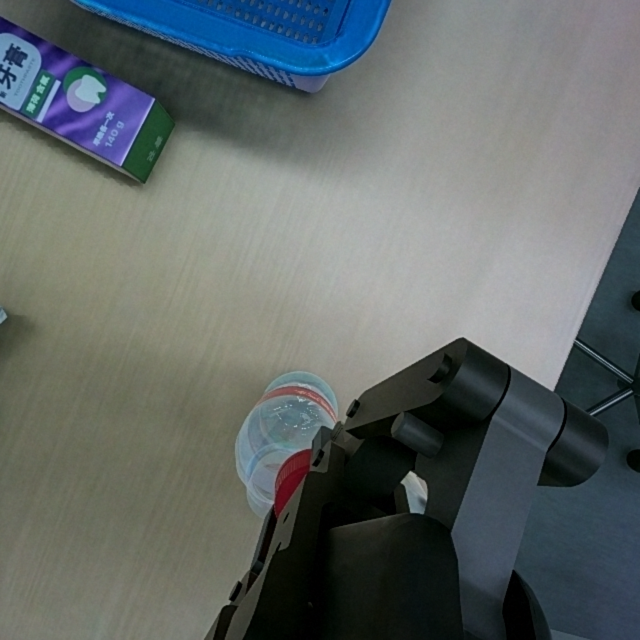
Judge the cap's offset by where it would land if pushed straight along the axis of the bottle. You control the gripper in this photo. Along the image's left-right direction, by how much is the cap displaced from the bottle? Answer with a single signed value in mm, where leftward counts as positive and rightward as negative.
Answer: -14.1 mm
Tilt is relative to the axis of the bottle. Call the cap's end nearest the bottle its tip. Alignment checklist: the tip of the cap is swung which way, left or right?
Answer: left
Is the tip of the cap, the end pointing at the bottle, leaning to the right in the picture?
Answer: No
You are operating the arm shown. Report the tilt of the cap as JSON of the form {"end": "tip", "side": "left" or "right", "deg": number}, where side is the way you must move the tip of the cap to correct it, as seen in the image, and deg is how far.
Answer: {"end": "tip", "side": "right", "deg": 4.4}
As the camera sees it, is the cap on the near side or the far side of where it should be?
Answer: the near side
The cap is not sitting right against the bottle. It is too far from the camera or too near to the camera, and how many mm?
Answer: Too near to the camera, by 12.8 mm.
